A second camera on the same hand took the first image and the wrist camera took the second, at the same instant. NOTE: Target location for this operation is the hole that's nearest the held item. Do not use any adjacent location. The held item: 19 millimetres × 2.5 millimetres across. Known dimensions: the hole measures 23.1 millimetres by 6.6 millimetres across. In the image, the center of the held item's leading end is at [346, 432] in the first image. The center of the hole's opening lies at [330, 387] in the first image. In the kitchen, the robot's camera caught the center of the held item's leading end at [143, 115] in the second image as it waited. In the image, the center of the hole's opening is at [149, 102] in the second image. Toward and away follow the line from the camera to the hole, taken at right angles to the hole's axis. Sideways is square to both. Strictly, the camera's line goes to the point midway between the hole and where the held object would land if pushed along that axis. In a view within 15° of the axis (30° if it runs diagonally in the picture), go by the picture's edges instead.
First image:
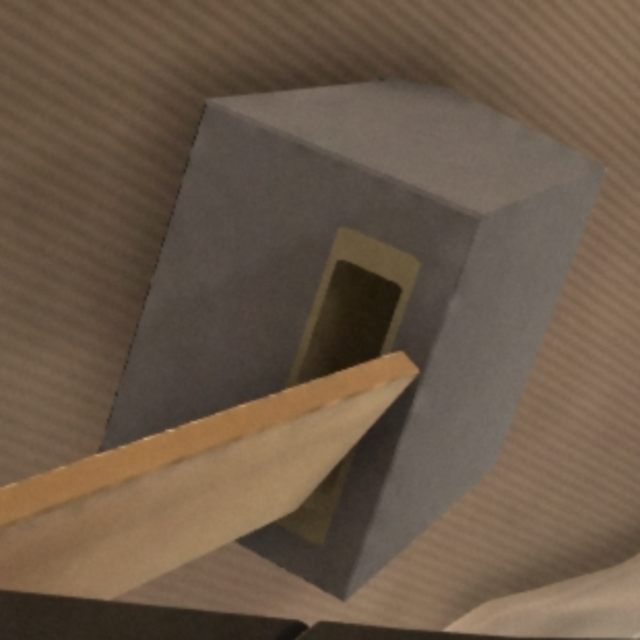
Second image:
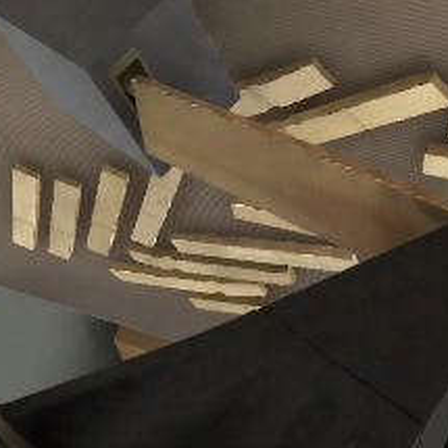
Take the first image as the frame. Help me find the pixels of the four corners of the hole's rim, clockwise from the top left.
[338, 257], [403, 286], [323, 516], [262, 483]
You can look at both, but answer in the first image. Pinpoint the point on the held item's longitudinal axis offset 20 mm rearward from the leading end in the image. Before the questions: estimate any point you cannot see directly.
[220, 485]
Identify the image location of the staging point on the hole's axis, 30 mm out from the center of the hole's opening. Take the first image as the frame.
[166, 479]
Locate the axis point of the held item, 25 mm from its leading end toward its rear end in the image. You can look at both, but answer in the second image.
[225, 151]
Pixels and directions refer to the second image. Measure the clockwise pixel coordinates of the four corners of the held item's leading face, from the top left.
[131, 79], [140, 74], [154, 148], [145, 154]
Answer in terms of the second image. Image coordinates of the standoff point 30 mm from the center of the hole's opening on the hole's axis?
[238, 157]
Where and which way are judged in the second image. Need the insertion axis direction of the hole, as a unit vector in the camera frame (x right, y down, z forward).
[-0.66, -0.40, 0.64]
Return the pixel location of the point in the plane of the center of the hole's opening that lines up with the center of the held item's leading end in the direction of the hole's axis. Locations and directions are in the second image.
[133, 109]
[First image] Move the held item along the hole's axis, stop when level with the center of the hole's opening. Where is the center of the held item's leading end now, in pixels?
[361, 423]
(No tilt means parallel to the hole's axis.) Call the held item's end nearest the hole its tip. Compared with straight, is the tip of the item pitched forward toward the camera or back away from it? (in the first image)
The tip is pitched forward toward the camera.
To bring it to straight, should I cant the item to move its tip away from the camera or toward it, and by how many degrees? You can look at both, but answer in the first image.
Tip away from the camera, 3.9°
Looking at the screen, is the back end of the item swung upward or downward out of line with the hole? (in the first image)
upward
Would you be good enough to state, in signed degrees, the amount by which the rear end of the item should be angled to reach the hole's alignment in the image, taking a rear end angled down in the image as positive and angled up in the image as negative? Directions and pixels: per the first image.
+4.9°
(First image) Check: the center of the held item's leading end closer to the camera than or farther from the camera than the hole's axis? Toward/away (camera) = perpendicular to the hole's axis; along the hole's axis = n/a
closer
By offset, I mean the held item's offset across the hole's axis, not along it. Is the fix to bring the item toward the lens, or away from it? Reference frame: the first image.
Away from the lens, 1 mm.
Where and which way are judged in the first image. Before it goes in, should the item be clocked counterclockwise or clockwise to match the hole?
counterclockwise
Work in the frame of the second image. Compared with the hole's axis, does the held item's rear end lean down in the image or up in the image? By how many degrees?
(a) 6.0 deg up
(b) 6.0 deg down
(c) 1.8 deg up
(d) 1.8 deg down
a
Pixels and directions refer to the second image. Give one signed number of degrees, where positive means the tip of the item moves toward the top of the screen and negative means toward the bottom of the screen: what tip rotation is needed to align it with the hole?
6.0
